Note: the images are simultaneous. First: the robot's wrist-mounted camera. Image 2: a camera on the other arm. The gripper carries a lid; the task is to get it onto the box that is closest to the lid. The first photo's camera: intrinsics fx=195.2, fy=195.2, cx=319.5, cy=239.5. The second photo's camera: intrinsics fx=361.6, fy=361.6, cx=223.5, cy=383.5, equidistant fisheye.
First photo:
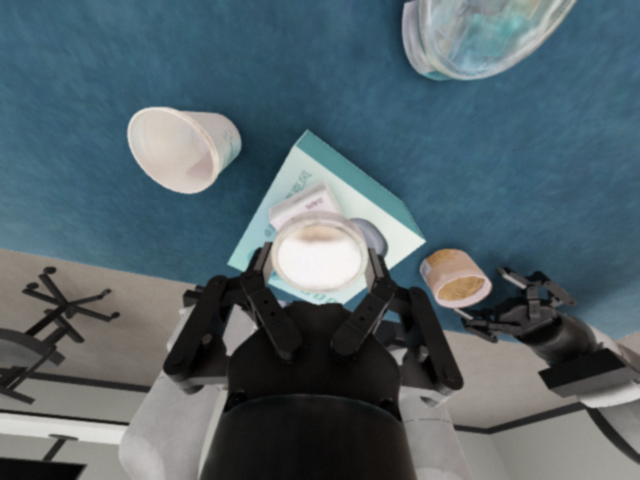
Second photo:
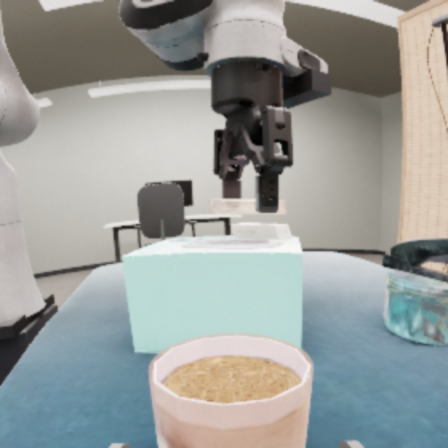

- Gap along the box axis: 30.4 mm
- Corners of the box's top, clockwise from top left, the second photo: x=121, y=255, x=173, y=237, x=298, y=235, x=302, y=251
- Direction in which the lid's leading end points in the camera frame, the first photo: [0.03, -0.57, 0.82]
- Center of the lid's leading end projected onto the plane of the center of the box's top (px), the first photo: x=320, y=232
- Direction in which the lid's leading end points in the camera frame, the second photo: [0.01, 0.88, 0.47]
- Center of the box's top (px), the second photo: x=223, y=241
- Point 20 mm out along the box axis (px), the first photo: x=318, y=266
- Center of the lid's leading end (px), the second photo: x=247, y=212
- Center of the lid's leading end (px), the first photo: x=319, y=251
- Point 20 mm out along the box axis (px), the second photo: x=222, y=223
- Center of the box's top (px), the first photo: x=319, y=254
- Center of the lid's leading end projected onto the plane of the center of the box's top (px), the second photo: x=248, y=239
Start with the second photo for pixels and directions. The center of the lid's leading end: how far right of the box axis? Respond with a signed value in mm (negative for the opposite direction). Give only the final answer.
26.9
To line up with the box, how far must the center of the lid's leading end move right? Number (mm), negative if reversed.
-26.9
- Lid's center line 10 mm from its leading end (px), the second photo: x=247, y=203
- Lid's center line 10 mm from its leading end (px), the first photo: x=319, y=258
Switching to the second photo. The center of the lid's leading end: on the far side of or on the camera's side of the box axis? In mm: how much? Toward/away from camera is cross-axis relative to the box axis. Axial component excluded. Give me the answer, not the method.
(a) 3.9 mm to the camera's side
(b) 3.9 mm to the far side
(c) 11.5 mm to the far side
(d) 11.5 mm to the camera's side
c
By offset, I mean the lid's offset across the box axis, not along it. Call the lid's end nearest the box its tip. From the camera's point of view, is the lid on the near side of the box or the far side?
The far side.
